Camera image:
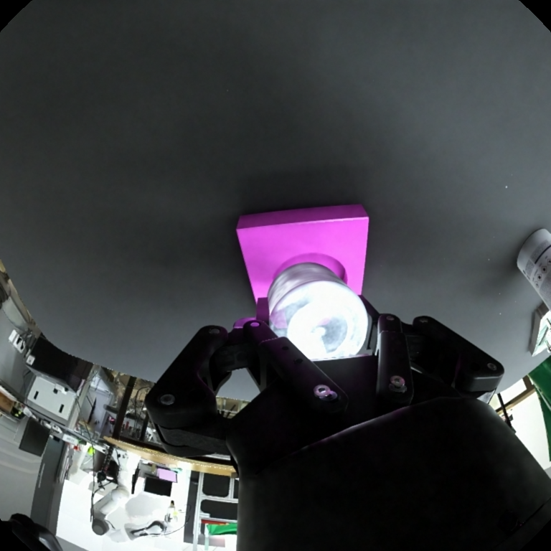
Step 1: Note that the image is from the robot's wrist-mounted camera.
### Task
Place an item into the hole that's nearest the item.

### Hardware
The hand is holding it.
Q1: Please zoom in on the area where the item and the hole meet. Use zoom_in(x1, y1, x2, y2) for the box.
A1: zoom_in(190, 230, 370, 410)
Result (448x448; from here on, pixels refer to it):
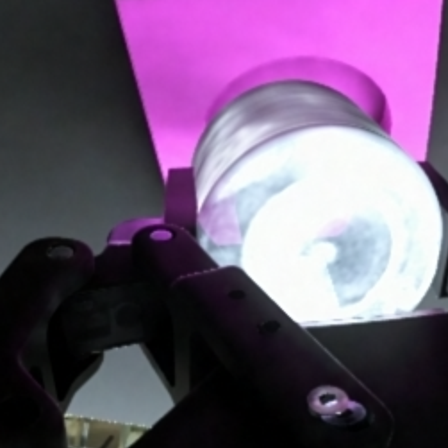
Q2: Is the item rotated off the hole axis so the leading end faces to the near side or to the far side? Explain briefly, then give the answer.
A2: If it were straight, the item would be seen about 48° from end-on
It's seen about 22° from end-on
Its back end leans 48 - 22 = 26° to the near side, so its leading end points to the far side
=> far side
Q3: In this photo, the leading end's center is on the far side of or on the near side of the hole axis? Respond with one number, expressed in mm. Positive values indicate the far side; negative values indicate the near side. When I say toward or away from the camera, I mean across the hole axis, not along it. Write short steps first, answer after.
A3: Leading end at (283, 184), hole at (293, 138)
Gap along the axis ≈ 21.9 mm
Pushed straight in, it lands at (279, 133)
Its miss has a component of 6.1 px to the near side
Scale that way ≈ 2.26 px/mm
Offset = 6.1 / 2.26 = 2.7 mm
=> -2.7
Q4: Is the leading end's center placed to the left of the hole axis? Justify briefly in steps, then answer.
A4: Leading end at (283, 184), hole at (293, 138)
Gap along the axis ≈ 21.9 mm
Pushed straight in, it lands at (279, 133)
Its miss has a component of 12.8 px left
Scale that way ≈ 3.1 px/mm
Offset = 12.8 / 3.1 = 4.1 mm
=> yes
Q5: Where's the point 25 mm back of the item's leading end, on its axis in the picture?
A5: (297, 218)
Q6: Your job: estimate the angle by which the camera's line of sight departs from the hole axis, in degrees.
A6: 44
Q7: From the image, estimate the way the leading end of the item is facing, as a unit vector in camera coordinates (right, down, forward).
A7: [-0.04, -0.24, 0.97]
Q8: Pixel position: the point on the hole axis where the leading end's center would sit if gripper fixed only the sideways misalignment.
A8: (298, 189)
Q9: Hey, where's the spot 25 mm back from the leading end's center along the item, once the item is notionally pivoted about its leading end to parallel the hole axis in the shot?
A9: (288, 253)
